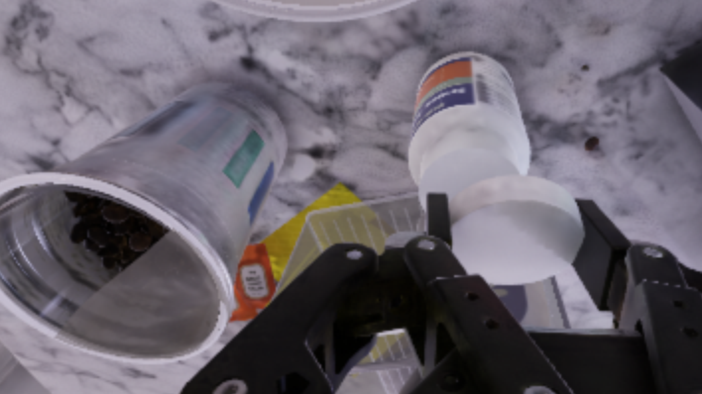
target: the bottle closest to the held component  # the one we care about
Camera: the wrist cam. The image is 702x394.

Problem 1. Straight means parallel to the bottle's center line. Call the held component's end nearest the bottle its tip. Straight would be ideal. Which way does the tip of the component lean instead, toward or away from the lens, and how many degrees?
Toward the lens, 12°
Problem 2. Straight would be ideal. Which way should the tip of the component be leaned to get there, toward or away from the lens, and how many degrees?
Away from the lens, 12°
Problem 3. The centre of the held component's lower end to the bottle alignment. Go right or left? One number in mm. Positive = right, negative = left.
-12.6
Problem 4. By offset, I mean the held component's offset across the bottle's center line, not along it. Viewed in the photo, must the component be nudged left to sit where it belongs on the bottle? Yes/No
Yes
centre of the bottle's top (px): (470, 193)
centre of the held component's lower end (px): (508, 222)
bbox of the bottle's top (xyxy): [418, 148, 524, 234]
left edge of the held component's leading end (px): (442, 227)
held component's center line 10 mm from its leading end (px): (511, 245)
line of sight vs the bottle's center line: 35 degrees
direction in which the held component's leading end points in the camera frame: [0.05, -0.71, 0.70]
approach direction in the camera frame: [0.07, -0.55, 0.83]
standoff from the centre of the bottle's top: 20.5 mm
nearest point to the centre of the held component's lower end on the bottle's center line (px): (472, 227)
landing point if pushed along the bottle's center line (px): (503, 188)
